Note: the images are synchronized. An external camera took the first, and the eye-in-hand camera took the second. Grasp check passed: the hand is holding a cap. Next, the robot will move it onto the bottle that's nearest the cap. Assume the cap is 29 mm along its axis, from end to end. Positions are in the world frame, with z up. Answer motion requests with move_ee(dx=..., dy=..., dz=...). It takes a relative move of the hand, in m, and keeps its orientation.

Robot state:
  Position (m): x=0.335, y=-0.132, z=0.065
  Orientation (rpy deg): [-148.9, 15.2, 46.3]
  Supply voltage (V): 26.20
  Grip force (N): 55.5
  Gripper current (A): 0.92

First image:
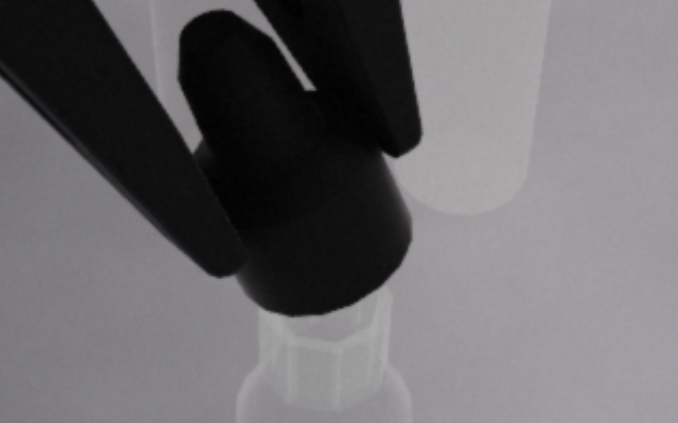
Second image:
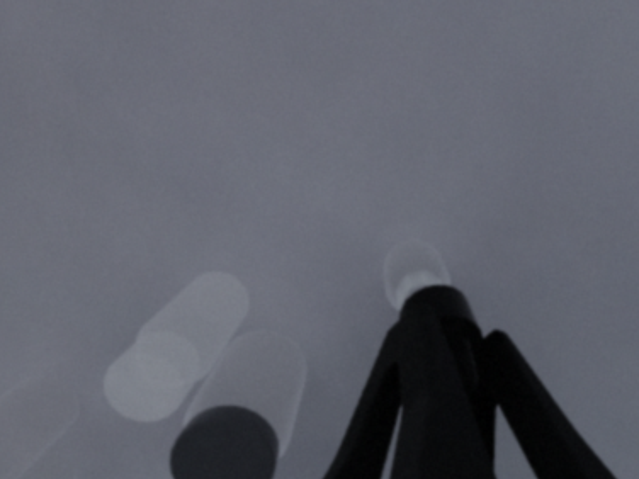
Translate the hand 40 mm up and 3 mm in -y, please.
move_ee(dx=0.000, dy=-0.003, dz=0.040)

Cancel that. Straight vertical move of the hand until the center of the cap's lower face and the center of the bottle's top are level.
move_ee(dx=0.000, dy=0.000, dz=-0.011)
